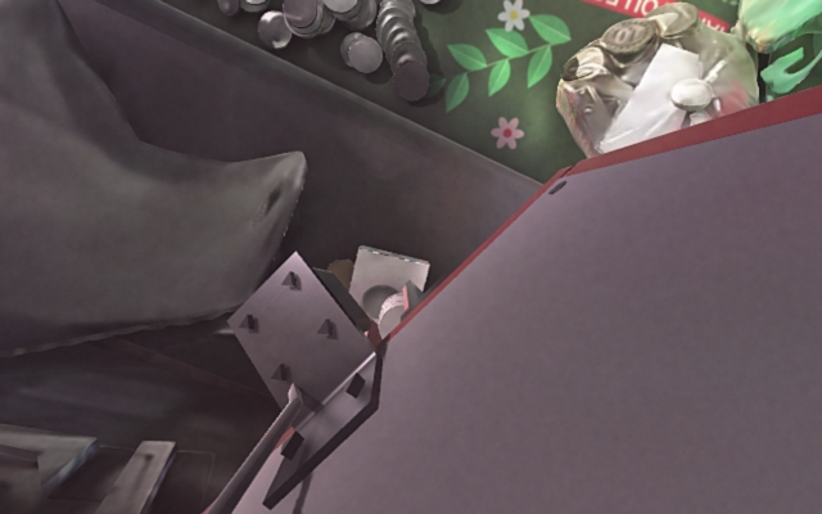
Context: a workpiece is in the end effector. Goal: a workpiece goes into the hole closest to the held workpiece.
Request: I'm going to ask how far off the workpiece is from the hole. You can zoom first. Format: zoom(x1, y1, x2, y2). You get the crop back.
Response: zoom(310, 230, 460, 380)
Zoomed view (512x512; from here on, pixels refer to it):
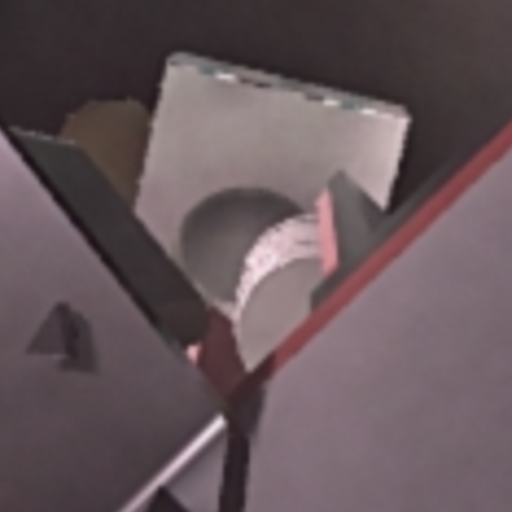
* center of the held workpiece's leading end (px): (312, 284)
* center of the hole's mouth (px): (246, 258)
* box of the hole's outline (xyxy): [170, 187, 321, 330]
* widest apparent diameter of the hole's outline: 151 px
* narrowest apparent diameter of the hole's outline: 143 px
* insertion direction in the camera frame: [-0.02, -0.14, 0.99]
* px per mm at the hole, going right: 5.4
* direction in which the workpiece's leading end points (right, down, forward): [-0.04, -0.14, 0.99]
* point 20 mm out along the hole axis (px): (236, 296)
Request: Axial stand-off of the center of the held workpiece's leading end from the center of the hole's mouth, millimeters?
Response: Hard to tell at this size: roughly 0 to 19 mm. A closer look would help.
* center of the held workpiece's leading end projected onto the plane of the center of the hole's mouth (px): (313, 271)
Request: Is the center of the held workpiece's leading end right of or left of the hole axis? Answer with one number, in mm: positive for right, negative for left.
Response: 12.6
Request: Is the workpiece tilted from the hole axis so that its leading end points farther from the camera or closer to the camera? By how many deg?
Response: 0°
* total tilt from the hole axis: 1°
